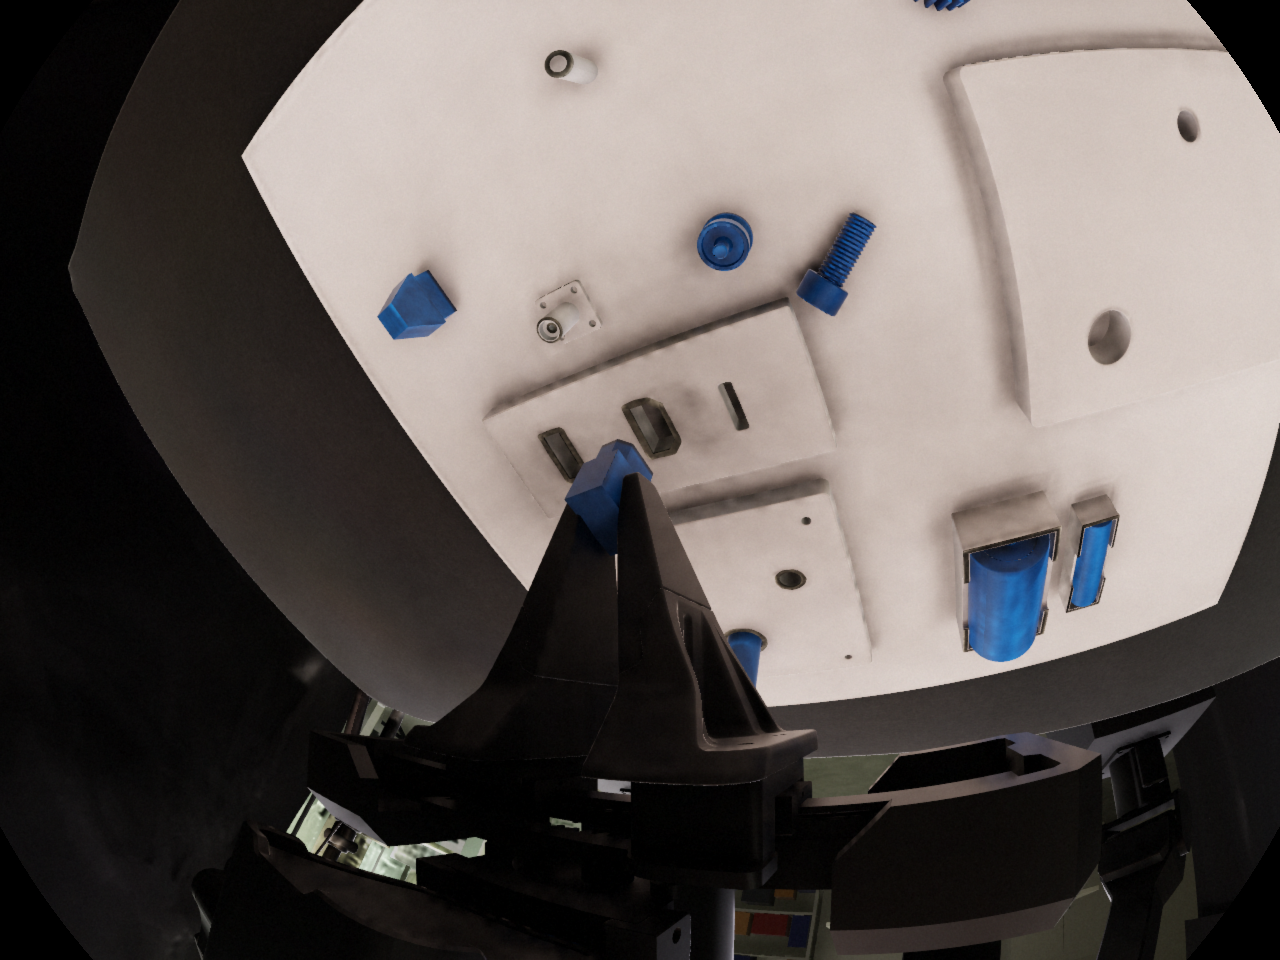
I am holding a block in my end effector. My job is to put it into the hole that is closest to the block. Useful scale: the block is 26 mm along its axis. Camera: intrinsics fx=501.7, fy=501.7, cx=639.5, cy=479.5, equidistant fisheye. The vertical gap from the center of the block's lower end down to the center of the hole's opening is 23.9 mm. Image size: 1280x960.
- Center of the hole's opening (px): (654, 428)
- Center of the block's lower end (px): (630, 463)
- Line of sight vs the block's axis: 39°
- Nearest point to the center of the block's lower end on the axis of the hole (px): (635, 471)
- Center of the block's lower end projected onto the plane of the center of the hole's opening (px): (649, 421)
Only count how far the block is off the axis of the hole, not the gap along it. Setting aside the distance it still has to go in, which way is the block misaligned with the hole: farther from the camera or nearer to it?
Nearer
